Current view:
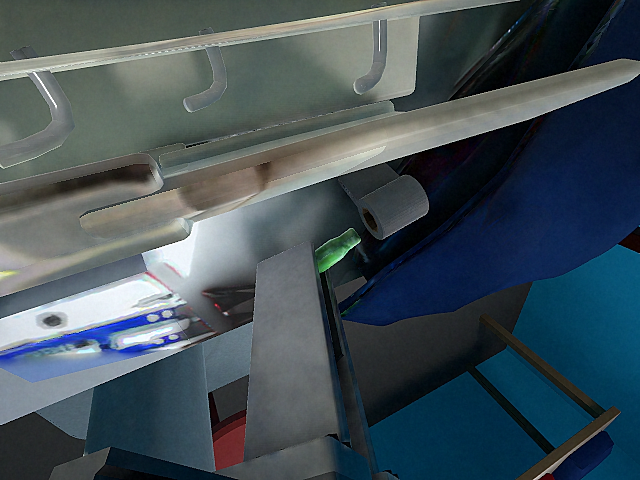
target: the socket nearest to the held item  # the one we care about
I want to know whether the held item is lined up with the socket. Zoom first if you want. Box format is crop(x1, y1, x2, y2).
crop(280, 180, 390, 290)
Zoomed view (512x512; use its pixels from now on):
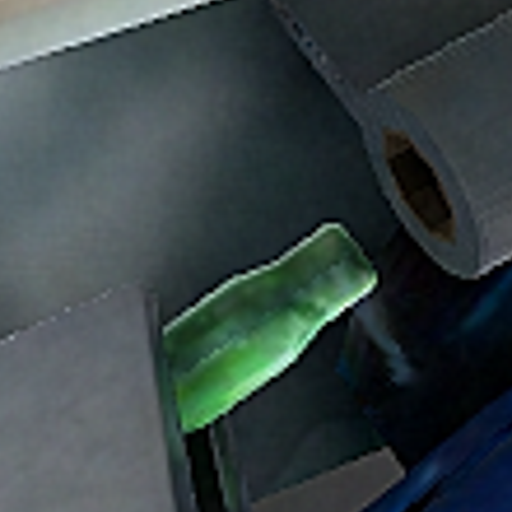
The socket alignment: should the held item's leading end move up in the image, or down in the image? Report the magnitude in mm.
up, 3 mm
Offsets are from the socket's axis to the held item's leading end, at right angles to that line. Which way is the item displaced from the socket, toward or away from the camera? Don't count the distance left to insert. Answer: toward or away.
away
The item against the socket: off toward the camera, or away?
away
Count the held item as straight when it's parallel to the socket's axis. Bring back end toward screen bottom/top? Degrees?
Toward screen top, 7°
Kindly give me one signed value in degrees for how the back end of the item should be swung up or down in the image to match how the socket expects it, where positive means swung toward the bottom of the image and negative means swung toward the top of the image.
-7°
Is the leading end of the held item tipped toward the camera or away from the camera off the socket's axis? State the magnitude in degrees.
toward, 10°
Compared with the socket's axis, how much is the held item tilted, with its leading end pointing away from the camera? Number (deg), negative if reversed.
-10
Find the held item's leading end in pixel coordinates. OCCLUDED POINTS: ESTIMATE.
(357,250)
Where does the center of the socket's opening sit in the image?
(418,185)
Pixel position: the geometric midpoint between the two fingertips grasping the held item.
(66,405)
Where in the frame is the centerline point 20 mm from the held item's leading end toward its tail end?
(205,361)
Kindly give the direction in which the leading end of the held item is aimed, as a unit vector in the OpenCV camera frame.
[0.81, -0.59, -0.02]
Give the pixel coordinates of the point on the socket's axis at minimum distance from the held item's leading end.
(364,215)
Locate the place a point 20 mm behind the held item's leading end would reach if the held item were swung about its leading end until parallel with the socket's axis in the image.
(195,342)
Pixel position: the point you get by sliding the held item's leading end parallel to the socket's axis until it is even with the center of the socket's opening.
(408,222)
